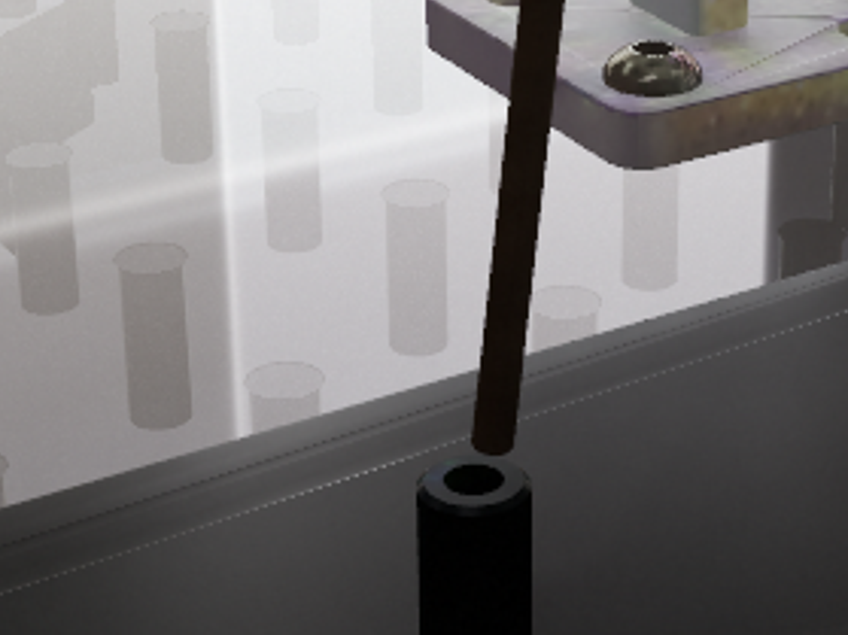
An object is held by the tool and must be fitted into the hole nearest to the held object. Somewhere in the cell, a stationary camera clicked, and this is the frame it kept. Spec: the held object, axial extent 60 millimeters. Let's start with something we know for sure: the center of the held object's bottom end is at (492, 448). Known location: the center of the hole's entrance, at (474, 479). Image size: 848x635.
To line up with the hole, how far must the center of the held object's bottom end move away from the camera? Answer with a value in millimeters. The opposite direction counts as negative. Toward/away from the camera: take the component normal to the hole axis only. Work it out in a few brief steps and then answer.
Leading end at (492, 448), hole at (474, 479)
Gap along the axis ≈ 4.9 mm
Pushed straight in, it lands at (492, 526)
Its miss has a component of 47.0 px nearer to the camera
Scale that way ≈ 9.49 px/mm
Offset = 47.0 / 9.49 = 5.0 mm
Answer: 5.0

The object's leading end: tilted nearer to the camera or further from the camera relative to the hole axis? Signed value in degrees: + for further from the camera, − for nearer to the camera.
-7

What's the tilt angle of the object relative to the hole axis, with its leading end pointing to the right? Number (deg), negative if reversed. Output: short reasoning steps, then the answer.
Leading end at (492, 448)
20 mm back along its center line: (532, 89)
If it were straight, that would be at (489, 102)
The difference has a component of 44.6 px to the right
At about 19.72 px/mm, that's 44.6 / 19.72 = 2.3 mm
Its tail end leans asin(2.3 / 20) = 7° that way, so its leading end points to the left
Answer: -7
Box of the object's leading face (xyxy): [470, 439, 513, 457]
